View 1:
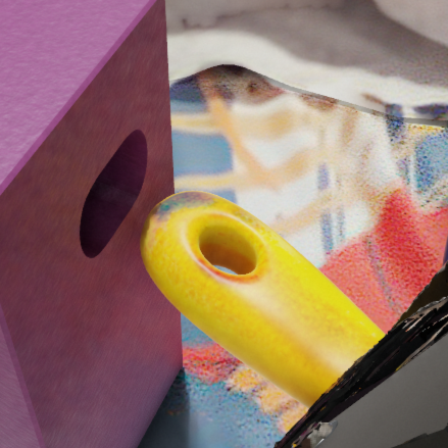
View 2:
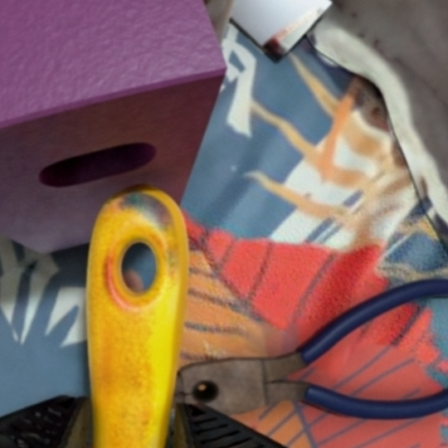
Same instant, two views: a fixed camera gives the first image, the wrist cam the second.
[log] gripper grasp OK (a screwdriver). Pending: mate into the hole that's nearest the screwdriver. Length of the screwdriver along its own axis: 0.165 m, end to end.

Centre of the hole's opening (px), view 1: [115, 193]
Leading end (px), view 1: [153, 210]
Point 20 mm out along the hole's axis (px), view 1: [235, 239]
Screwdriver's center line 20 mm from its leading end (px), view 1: [243, 285]
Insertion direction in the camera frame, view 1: [-0.91, -0.32, 0.25]
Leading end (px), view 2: [143, 183]
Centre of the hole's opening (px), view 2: [98, 166]
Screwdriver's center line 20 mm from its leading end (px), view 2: [137, 287]
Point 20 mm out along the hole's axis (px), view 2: [126, 281]
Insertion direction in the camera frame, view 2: [-0.26, -0.95, 0.18]
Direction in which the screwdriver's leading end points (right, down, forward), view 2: [0.05, -0.99, 0.12]
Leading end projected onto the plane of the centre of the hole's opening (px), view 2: [140, 173]
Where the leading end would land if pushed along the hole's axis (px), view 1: [142, 206]

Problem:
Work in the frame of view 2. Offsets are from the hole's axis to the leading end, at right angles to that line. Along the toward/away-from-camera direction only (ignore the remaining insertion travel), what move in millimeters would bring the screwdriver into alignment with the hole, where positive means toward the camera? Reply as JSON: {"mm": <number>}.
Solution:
{"mm": 11.7}

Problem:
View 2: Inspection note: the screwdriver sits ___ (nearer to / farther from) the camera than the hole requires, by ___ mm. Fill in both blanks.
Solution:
Farther from, 11.7 mm

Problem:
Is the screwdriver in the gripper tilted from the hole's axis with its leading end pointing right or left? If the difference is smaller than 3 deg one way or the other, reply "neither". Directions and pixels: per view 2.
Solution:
Right

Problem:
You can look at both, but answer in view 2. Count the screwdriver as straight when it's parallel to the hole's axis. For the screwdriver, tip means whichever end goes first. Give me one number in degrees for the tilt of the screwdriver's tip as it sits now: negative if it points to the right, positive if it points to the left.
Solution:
-18°

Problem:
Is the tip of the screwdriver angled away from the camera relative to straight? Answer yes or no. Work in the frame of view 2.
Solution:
no

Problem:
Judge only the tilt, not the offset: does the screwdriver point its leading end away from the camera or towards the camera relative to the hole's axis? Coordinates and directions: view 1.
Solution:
Away

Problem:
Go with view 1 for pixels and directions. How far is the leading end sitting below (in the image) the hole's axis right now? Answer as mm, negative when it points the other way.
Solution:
0.4
